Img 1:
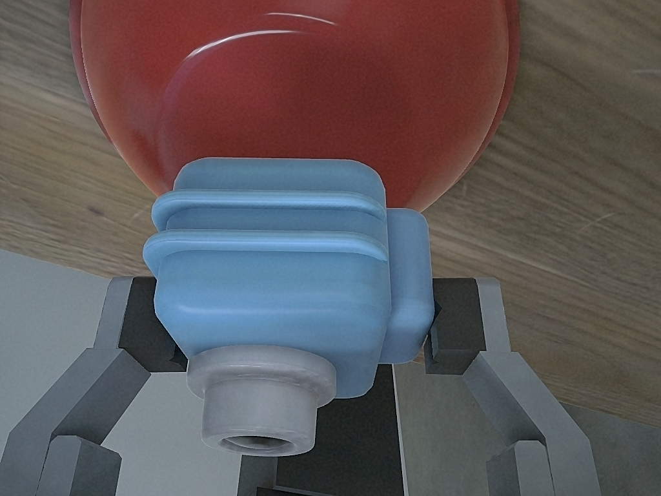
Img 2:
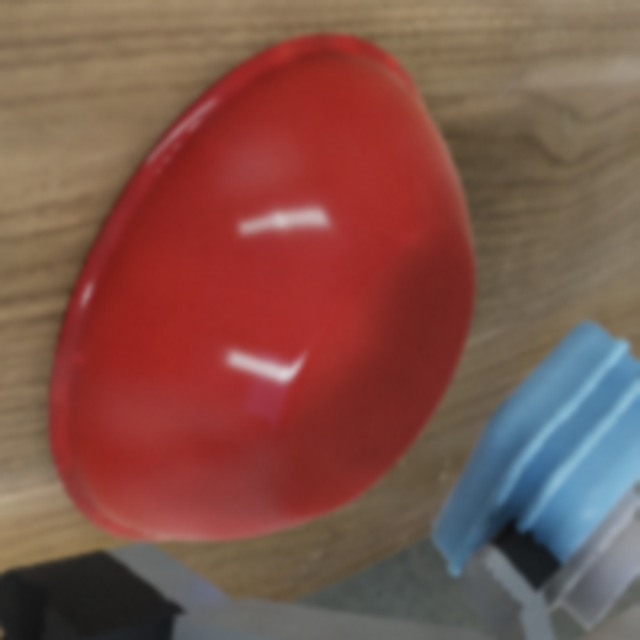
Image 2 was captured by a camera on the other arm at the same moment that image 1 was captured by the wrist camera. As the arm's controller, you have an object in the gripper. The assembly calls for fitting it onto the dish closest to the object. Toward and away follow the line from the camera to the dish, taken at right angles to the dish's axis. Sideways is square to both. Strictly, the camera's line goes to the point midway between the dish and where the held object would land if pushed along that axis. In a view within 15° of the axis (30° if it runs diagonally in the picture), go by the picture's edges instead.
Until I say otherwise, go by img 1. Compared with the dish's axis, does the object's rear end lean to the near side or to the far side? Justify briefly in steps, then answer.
If it were straight, the object would be seen about 43° from end-on
It's seen about 58° from end-on
Its rear end leans 58 - 43 = 15° to the far side, so its leading end points to the near side
Answer: Far side
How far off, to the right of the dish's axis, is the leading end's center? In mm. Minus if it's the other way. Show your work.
Leading end at (288, 228), dish at (290, 157)
Gap along the axis ≈ 41.9 mm
Pushed straight on, it lands at (296, 136)
Its miss has a component of 4.0 px right
Scale that way ≈ 3.18 px/mm
Offset = 4.0 / 3.18 = 1.3 mm
Answer: 1.3
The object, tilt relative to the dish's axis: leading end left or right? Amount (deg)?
Left, 1 deg
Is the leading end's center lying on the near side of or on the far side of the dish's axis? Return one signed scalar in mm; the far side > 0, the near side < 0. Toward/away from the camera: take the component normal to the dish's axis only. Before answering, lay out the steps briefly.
Img 1: leading end at (288, 228), dish at (290, 157)
Img 2: leading end at (505, 429), dish at (385, 379)
Let g be the gap along the axis, d the offset away from img 1's camera, and s the offset to the right in img 1
s ≈ 1.3 mm
In img 1 it looks 17.8 mm out along the axis: 0.58 g + 0.81 d - 0.01 s = 17.8
In img 2 it looks 34.7 mm out along the axis: 0.88 g + 0.34 d + 0.32 s = 34.7
Solving: g = 42.1 mm, d = -8.2 mm
Answer: -8.2
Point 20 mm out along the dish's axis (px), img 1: (286, 197)
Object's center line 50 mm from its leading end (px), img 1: (275, 433)
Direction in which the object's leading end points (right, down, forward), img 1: [0.01, -0.86, 0.50]
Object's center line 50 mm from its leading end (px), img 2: (636, 566)
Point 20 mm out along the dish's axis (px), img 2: (436, 414)
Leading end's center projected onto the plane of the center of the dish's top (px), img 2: (390, 353)
